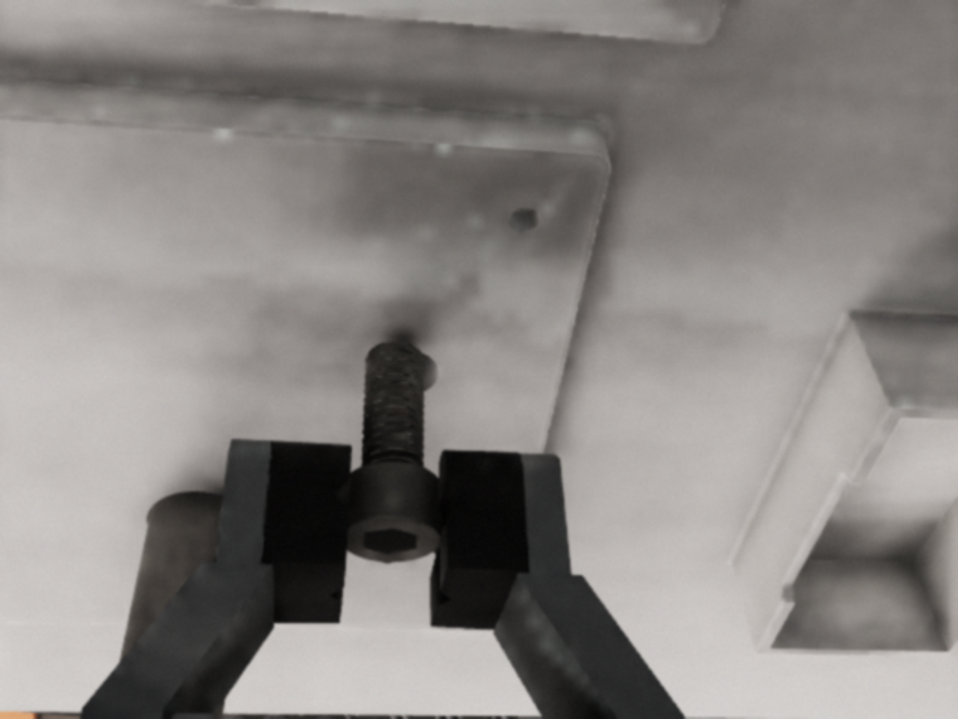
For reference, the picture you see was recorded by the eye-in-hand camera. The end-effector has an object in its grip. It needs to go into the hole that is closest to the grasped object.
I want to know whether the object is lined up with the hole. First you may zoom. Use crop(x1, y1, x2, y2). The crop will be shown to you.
crop(230, 160, 650, 580)
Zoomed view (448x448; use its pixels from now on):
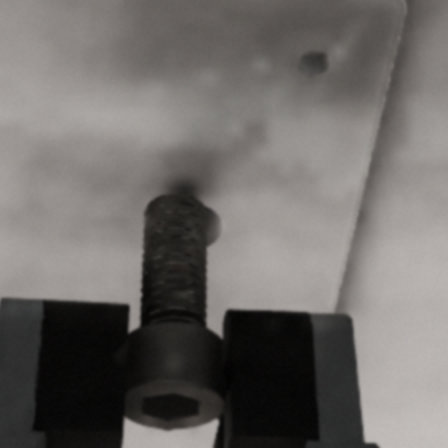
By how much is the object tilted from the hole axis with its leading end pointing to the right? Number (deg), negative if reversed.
0.7
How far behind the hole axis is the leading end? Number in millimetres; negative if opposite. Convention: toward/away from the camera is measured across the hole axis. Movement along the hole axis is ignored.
-7.0
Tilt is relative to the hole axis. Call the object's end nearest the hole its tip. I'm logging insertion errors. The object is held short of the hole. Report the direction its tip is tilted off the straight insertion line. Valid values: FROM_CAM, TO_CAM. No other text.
TO_CAM
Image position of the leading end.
(175, 210)
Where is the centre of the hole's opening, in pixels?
(189, 227)
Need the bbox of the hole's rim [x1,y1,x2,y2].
[157, 204, 222, 250]
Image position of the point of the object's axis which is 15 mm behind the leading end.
(173, 308)
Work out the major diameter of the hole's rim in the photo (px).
65
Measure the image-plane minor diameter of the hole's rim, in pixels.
45
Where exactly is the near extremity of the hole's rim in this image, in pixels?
(190, 204)
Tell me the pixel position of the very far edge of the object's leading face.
(176, 228)
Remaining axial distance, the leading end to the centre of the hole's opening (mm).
3.7 mm
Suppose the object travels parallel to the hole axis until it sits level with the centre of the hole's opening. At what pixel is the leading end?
(176, 190)
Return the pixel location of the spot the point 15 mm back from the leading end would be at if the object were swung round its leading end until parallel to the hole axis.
(175, 296)
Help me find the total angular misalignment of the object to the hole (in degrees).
10.1
